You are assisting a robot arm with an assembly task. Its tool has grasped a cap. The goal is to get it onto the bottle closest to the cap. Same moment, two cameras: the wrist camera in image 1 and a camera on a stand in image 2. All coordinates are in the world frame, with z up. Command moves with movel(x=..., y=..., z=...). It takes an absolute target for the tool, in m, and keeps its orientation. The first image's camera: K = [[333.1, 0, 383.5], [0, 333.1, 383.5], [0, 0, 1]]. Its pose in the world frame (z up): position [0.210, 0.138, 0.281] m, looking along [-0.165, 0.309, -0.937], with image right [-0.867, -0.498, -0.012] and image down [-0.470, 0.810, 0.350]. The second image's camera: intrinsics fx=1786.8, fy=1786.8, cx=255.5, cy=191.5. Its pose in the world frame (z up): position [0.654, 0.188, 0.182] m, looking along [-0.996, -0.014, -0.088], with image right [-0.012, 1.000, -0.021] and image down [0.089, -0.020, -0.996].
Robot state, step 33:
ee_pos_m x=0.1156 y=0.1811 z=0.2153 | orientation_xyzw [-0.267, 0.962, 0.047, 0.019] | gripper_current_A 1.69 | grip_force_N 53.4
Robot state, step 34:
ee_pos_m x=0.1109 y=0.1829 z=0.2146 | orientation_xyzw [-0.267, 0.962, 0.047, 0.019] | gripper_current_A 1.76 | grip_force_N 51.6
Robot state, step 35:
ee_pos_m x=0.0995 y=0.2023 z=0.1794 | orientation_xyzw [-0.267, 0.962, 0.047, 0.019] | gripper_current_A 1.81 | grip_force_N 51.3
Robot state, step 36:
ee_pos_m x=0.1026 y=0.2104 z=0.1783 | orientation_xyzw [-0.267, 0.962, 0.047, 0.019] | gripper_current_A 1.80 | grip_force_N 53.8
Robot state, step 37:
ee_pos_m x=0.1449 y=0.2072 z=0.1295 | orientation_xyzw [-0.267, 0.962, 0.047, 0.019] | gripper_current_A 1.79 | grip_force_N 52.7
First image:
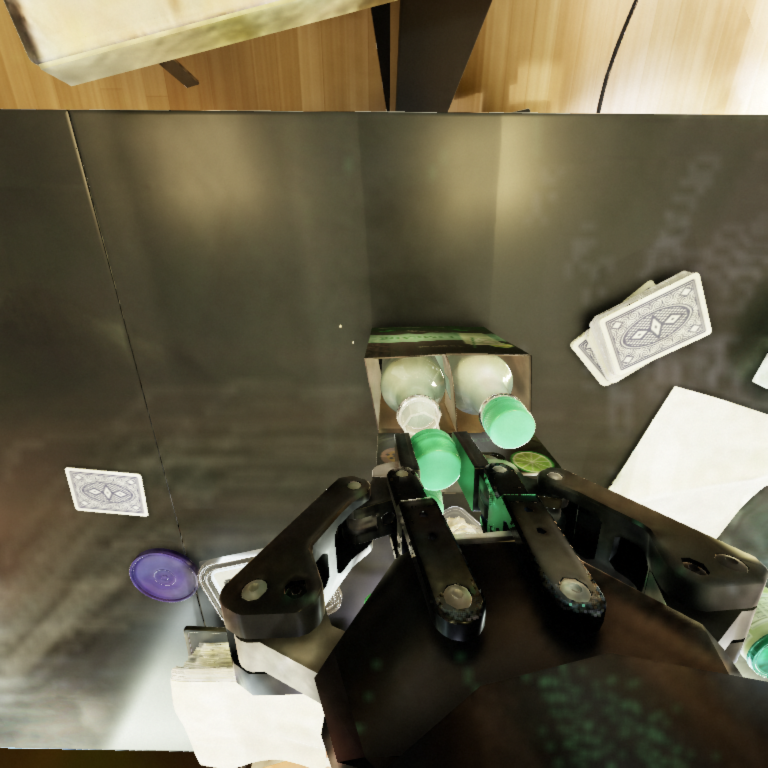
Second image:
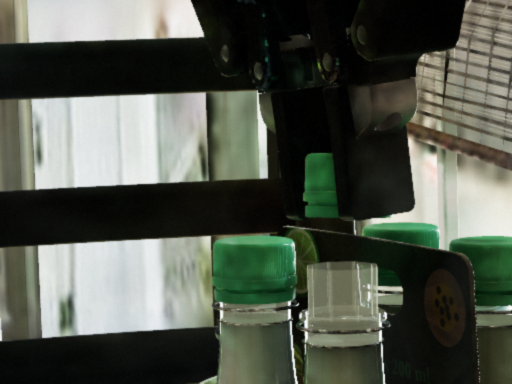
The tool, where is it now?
x=0.1449 y=0.2072 z=0.1295
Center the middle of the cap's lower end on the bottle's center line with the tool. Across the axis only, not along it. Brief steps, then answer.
Now at x=0.1449 y=0.2072 z=0.1295
Move by x=0.0052 y=-0.0024 z=0.0000
x: 0.1449 + 0.0052 = 0.1501
y: 0.2072 - 0.0024 = 0.2048
z: 0.1295 + 0.0000 = 0.1295
So: movel(x=0.1501, y=0.2048, z=0.1295)
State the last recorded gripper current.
1.79 A
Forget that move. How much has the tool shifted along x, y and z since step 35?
x=0.0454 y=0.0049 z=-0.0499
